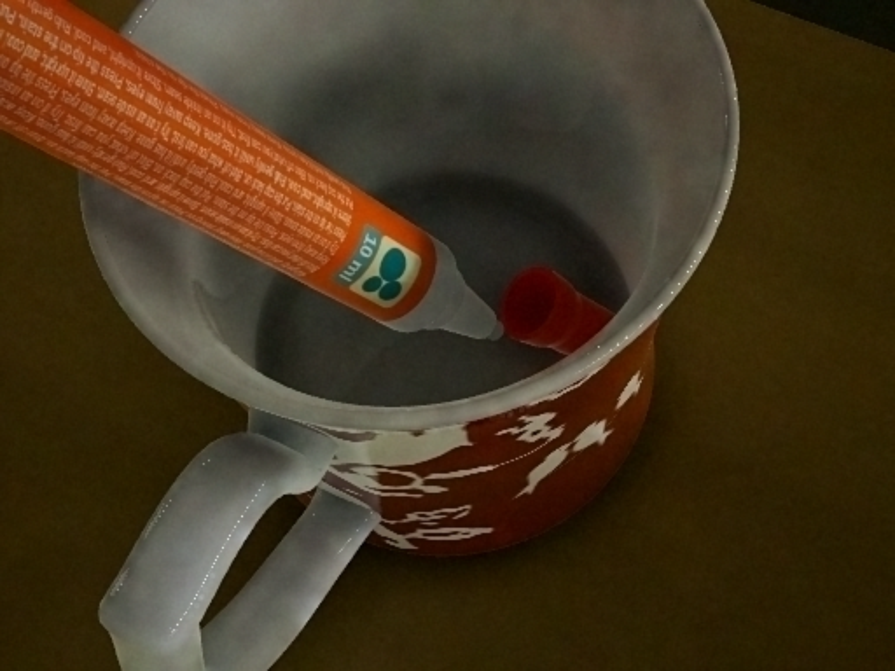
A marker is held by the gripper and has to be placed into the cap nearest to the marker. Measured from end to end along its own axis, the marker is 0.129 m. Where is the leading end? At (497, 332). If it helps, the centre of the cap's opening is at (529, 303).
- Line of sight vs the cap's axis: 46°
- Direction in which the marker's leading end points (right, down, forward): [0.58, 0.31, 0.75]
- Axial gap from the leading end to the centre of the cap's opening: 9 mm
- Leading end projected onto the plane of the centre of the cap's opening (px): (527, 345)
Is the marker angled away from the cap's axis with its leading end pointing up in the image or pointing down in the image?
Down
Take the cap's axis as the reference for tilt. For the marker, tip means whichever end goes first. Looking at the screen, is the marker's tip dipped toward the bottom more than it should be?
Yes
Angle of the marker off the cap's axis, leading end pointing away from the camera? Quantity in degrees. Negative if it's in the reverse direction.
8
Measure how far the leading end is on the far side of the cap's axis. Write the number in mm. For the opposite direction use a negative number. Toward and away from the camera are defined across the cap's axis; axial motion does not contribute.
-4
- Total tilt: 9°
